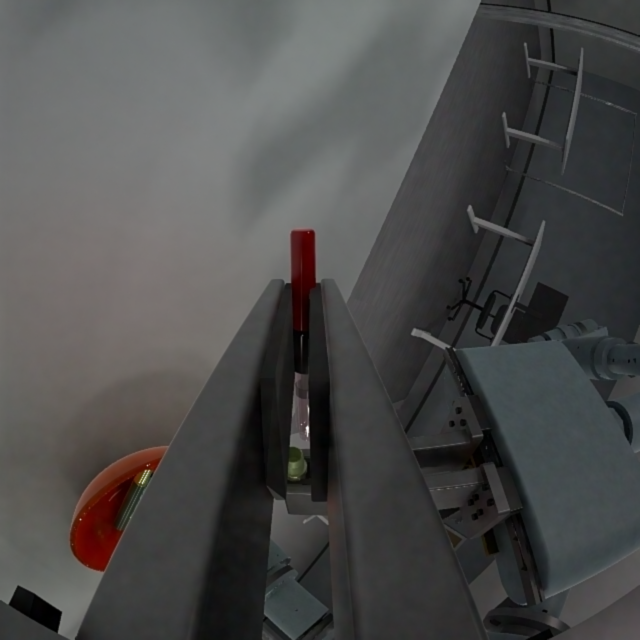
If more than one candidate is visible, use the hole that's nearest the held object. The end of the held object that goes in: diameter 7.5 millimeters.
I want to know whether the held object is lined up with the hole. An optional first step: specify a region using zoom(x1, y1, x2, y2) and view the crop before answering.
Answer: zoom(240, 370, 360, 490)
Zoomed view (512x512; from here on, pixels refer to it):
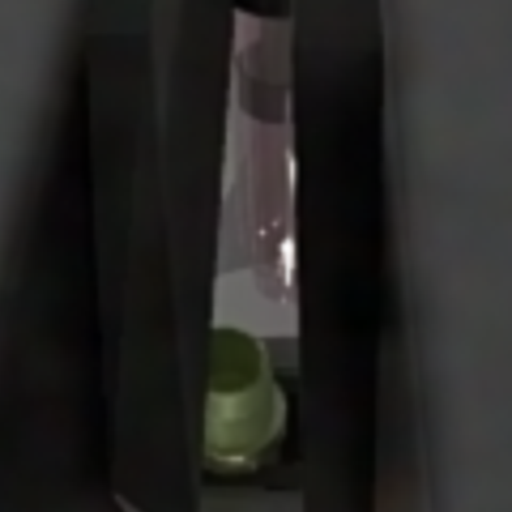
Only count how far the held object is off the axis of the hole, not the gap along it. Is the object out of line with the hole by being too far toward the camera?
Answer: Yes
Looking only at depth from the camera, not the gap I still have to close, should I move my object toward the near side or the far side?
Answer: Toward the far side.
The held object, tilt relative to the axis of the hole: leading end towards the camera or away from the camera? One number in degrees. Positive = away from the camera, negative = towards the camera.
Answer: -12
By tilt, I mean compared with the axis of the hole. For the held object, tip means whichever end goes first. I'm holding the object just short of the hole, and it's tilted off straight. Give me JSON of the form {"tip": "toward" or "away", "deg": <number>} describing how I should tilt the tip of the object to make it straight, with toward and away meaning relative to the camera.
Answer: {"tip": "away", "deg": 12}
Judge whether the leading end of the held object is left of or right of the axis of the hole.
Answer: right
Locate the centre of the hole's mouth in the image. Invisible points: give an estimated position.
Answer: (223, 359)
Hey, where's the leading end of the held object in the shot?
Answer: (286, 279)
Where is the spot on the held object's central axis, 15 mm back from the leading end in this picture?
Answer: (282, 144)
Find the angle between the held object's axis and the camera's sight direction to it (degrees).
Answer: 44°
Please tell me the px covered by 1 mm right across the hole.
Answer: 10.7
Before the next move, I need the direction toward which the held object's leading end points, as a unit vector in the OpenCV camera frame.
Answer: [0.00, 0.90, 0.43]
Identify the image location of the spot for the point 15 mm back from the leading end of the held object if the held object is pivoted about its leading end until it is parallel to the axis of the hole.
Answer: (283, 172)
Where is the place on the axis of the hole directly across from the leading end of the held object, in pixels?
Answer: (213, 264)
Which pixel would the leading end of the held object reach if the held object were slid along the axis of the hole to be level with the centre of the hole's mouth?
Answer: (289, 373)
